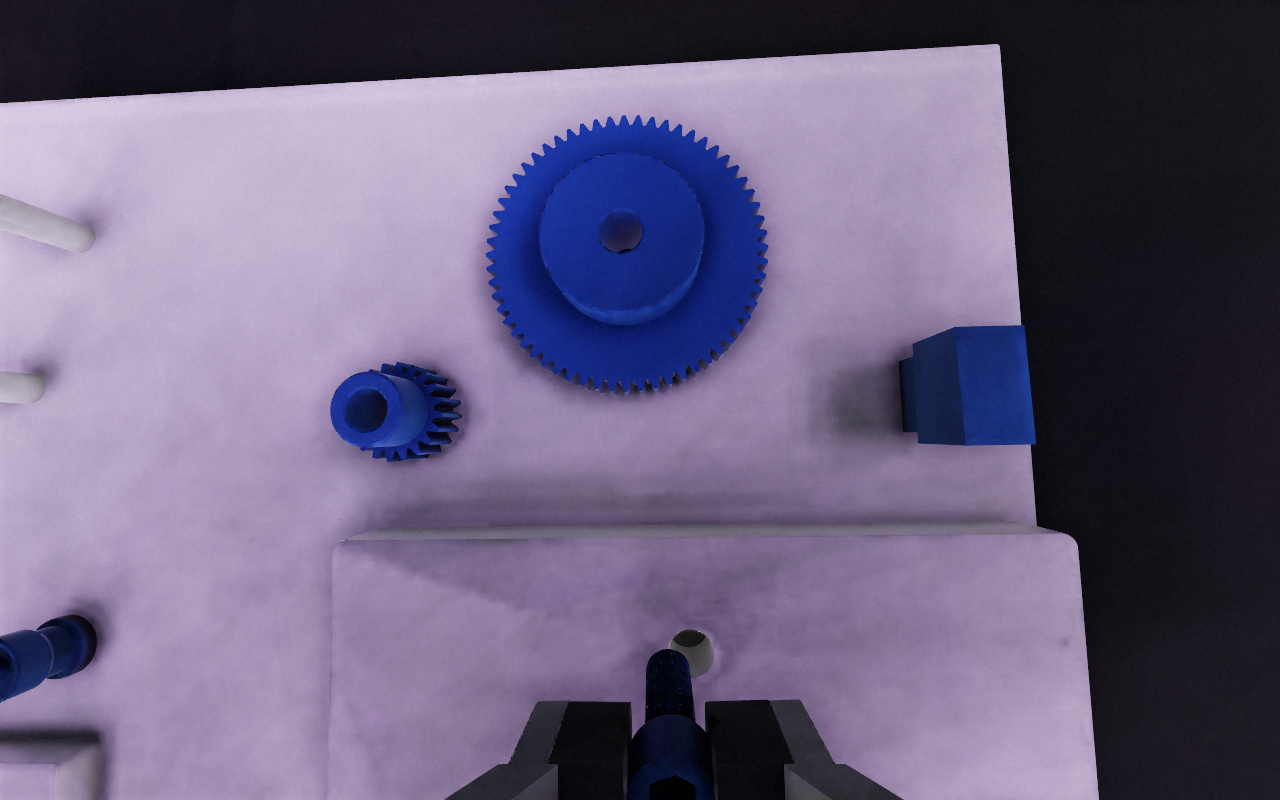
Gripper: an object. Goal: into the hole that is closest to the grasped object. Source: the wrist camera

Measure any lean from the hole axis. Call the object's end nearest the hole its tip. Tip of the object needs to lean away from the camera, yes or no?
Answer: Yes

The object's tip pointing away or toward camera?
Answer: toward

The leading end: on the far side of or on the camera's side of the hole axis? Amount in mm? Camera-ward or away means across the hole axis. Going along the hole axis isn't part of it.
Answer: Far side, 0.2 mm
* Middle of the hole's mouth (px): (690, 653)
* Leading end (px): (667, 667)
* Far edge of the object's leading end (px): (669, 687)
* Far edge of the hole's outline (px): (692, 677)
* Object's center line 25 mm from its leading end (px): (670, 784)
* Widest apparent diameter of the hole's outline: 47 px
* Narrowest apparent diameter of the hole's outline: 45 px
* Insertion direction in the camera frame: [0.05, 0.07, 1.00]
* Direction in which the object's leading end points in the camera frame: [0.04, -0.11, 0.99]
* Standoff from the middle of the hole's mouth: 5.1 mm
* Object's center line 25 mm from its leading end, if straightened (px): (668, 752)
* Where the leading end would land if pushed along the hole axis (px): (667, 655)
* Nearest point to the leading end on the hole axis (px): (692, 665)
